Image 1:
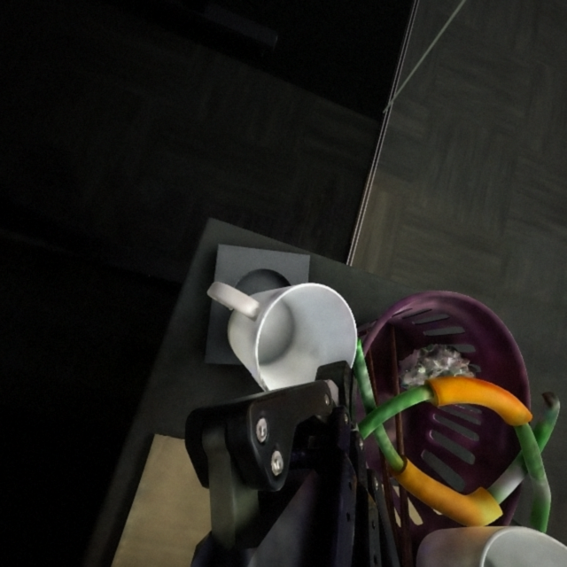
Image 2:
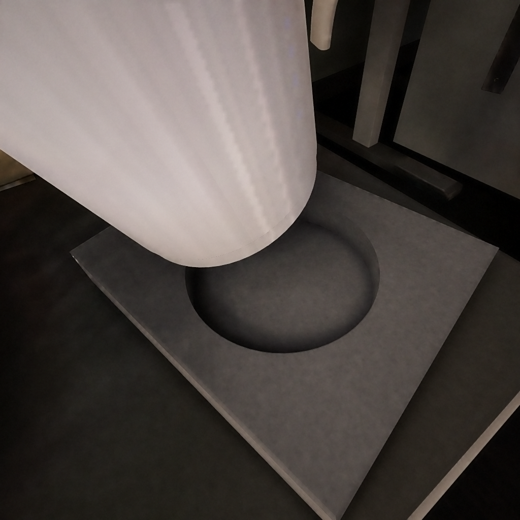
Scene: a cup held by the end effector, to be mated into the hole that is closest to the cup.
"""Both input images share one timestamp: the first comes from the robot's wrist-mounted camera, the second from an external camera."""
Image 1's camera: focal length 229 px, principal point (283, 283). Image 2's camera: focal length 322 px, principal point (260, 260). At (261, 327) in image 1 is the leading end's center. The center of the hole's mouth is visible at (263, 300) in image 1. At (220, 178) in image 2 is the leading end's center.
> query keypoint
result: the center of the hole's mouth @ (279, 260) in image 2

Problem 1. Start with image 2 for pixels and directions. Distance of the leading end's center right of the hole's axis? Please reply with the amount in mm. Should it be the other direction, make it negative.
-17
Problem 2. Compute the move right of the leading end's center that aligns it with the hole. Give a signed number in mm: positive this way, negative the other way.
17
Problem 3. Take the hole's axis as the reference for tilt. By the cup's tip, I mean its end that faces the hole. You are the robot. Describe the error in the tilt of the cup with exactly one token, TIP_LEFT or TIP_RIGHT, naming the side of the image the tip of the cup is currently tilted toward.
TIP_RIGHT
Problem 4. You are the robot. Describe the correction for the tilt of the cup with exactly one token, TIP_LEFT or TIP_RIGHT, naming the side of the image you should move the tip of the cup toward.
TIP_LEFT
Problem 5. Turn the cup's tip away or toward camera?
toward
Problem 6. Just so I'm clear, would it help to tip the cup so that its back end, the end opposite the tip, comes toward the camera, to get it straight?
No
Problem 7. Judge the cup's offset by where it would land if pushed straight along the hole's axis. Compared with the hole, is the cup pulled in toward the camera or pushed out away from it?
Pushed out
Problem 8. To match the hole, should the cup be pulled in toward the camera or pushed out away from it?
Pulled in
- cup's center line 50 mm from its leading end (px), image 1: (287, 336)
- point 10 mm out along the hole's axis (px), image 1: (263, 300)
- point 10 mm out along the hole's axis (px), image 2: (279, 240)
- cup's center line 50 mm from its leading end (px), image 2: (121, 16)
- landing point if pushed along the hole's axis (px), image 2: (229, 227)
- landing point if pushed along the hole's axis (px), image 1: (260, 325)
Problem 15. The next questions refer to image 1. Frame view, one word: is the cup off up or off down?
down
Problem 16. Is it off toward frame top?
No
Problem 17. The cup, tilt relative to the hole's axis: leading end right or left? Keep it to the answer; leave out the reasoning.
left
